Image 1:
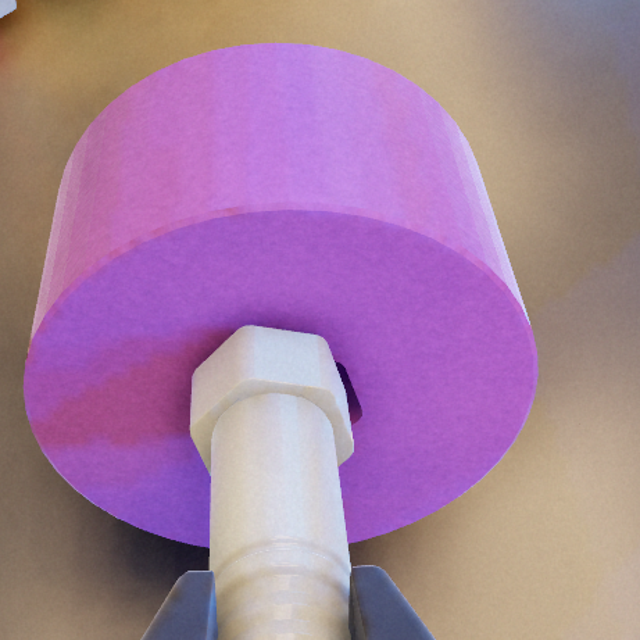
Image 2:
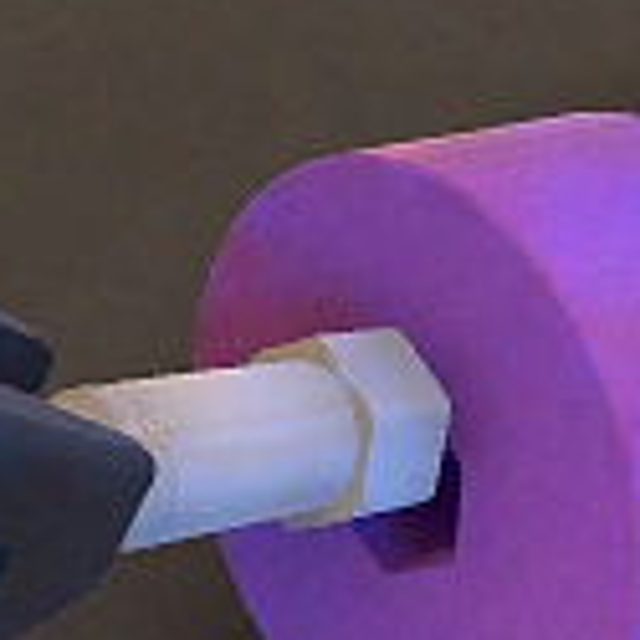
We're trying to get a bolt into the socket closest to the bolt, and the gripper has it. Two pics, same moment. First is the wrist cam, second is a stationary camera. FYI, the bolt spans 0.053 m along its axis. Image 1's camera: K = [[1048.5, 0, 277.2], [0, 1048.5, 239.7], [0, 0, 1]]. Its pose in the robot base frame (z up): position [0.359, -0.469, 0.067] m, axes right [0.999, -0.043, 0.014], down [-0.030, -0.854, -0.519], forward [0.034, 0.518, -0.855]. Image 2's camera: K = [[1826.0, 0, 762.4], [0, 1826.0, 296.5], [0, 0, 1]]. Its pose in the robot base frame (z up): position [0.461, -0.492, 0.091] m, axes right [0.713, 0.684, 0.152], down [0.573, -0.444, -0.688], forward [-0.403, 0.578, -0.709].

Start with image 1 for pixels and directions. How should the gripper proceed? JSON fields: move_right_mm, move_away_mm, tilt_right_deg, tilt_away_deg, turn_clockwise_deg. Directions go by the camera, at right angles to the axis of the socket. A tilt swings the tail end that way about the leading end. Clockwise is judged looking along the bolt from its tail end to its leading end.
{"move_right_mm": 1.6, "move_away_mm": 7.9, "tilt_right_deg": 0, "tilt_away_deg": 9, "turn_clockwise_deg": 0}
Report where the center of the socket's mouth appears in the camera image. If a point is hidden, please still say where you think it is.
[283, 407]
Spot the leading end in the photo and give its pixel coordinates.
[269, 385]
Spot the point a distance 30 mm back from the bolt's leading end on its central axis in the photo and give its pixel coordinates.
[279, 559]
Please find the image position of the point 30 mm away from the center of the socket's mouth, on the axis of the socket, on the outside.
[295, 600]
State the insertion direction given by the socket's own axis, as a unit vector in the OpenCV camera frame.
[-0.05, -0.64, 0.77]
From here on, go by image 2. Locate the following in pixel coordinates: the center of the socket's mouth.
[392, 480]
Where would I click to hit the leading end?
[379, 421]
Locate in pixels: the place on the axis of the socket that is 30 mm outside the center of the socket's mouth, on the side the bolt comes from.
[157, 564]
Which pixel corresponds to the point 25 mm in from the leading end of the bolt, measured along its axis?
[191, 454]
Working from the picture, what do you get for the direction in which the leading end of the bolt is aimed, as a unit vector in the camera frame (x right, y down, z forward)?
[0.54, -0.07, 0.84]
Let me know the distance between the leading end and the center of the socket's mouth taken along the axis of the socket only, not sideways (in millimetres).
3.0 mm
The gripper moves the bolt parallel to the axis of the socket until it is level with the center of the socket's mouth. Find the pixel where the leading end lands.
[401, 414]
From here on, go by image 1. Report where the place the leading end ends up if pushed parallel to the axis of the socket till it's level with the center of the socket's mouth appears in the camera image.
[268, 369]
